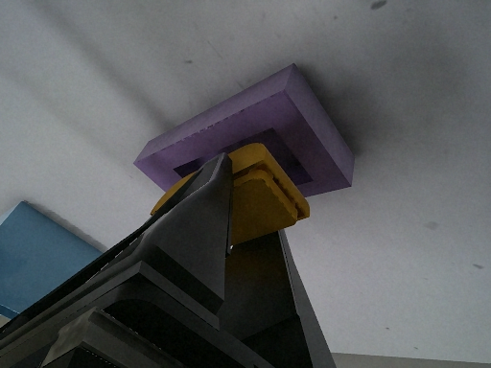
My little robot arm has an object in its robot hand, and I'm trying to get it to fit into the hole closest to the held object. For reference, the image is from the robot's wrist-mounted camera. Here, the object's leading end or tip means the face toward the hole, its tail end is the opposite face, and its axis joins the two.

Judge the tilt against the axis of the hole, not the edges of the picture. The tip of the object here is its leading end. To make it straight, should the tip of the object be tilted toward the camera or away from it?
The tip should be tilted 9.8° toward the camera.

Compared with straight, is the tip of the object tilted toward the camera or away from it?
The tip is tilted 9.8° away from the camera.

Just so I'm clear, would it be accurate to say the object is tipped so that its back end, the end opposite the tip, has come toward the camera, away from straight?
Yes

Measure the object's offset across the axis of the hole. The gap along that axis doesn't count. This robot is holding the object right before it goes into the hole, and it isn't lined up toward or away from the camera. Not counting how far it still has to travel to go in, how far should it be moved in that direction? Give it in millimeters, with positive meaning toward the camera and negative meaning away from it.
-1.5 mm

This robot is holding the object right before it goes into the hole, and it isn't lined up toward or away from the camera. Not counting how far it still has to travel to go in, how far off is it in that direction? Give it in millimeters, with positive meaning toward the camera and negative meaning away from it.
+1.5 mm

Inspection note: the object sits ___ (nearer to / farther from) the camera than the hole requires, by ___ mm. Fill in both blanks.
Nearer to, 1.5 mm

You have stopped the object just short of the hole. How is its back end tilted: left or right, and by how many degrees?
Right, 2.1°
